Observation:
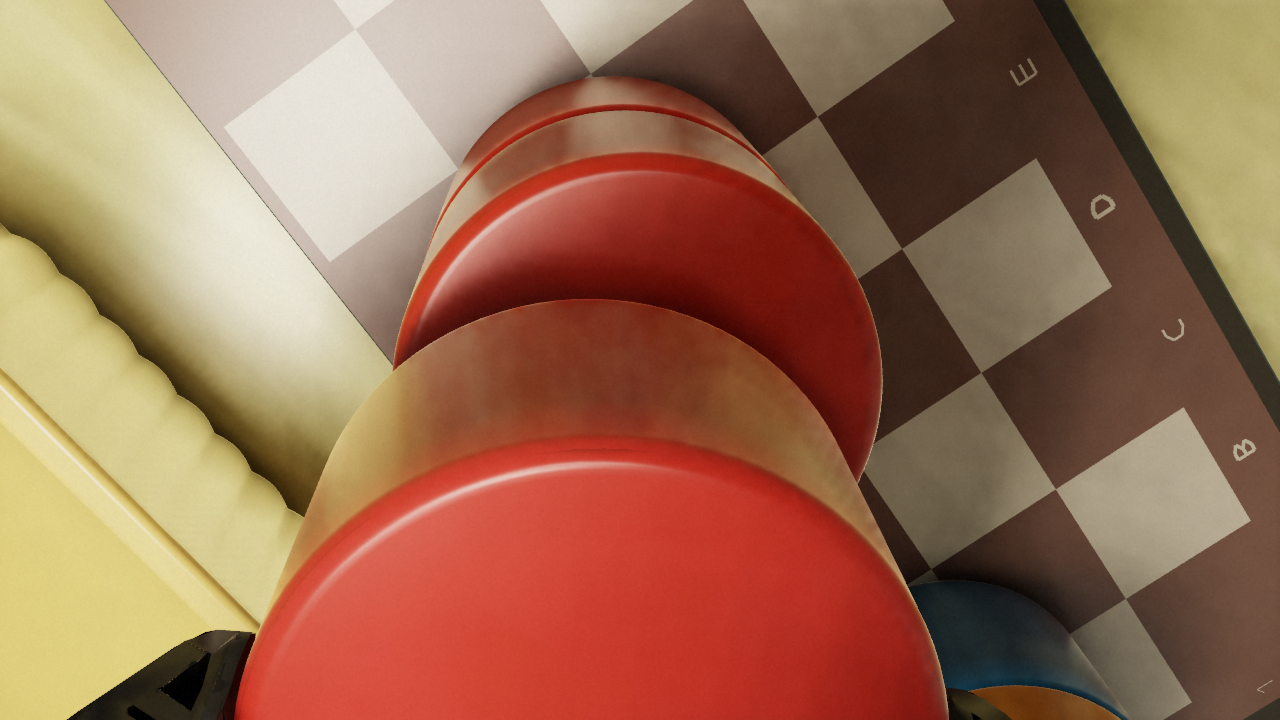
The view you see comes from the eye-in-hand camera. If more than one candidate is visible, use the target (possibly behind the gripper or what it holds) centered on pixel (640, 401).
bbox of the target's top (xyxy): [392, 159, 881, 622]
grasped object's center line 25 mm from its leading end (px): [592, 693]
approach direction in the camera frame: [-0.06, -0.30, 0.95]
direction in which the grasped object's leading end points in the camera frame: [-0.05, -0.33, 0.94]
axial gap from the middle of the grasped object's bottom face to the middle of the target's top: 17.8 mm
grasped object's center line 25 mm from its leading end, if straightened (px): [595, 686]
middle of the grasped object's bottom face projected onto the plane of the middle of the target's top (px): [583, 485]
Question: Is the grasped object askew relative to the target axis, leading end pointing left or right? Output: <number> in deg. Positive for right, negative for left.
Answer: 1
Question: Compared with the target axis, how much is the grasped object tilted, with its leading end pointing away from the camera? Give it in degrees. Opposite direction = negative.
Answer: -1
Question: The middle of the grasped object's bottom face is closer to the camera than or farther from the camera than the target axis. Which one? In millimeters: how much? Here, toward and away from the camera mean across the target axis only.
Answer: farther, 9.0 mm
